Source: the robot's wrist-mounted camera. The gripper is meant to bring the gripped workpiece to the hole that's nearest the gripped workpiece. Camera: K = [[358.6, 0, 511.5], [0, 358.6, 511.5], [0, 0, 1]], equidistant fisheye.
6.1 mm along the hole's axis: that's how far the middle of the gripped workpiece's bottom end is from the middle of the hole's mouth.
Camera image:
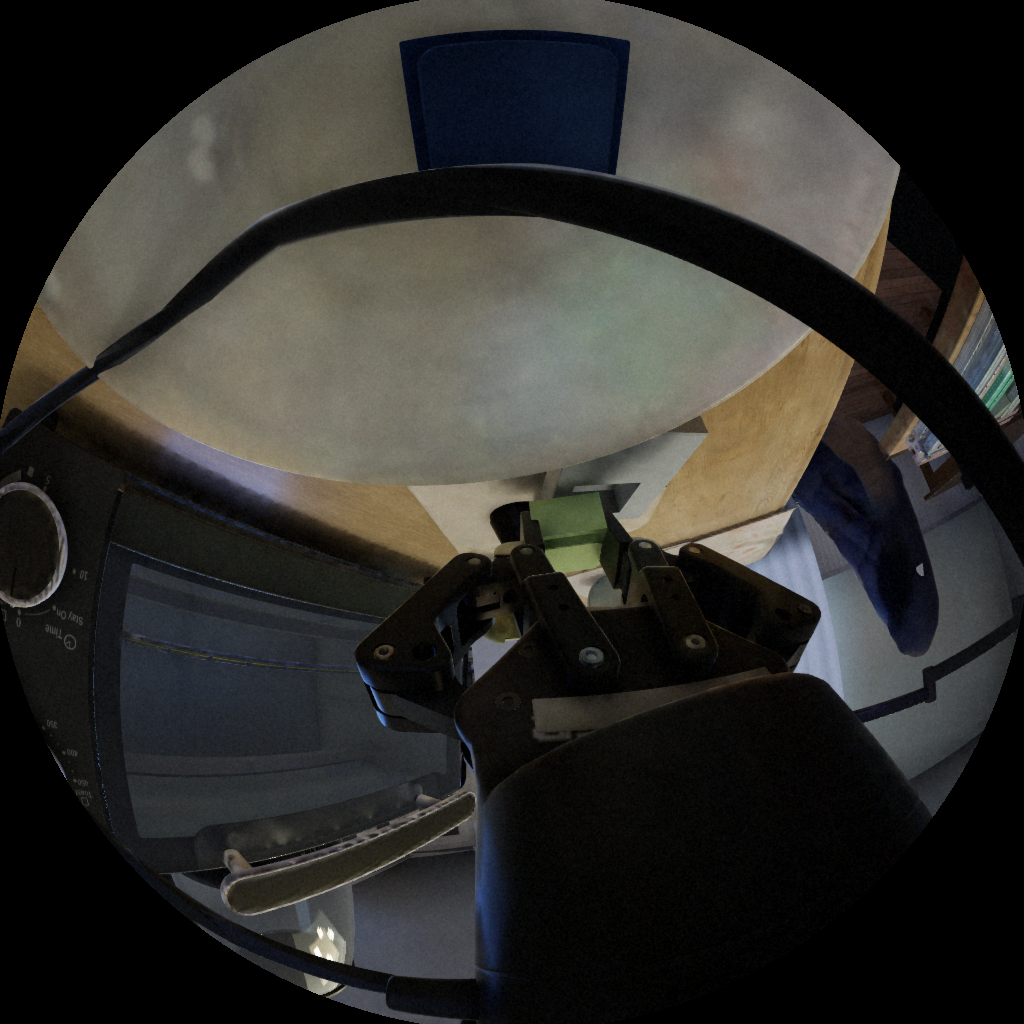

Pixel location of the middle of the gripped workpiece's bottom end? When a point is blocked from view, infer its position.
(564, 515)
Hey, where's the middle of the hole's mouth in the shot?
(599, 500)
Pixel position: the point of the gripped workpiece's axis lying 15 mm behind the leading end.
(569, 542)
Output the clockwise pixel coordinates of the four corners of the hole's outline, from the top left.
(574, 486), (641, 482), (619, 512), (561, 516)
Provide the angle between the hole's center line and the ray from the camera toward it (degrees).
66°
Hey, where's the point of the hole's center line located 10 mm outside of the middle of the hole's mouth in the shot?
(603, 518)
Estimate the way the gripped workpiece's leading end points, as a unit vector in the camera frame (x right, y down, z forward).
[-0.07, -0.82, 0.57]
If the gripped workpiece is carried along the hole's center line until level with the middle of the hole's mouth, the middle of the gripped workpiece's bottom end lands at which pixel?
(562, 504)
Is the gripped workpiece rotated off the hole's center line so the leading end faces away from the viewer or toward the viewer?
away
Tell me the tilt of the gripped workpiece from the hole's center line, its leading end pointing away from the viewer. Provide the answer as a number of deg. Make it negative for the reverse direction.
10
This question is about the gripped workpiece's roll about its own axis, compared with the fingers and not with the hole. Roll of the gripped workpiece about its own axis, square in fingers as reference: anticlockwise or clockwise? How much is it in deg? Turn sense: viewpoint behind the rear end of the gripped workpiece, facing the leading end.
anticlockwise, 9°
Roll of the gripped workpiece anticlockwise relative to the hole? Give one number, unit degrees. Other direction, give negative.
10
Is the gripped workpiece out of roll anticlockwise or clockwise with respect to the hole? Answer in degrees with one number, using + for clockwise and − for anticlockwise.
-10
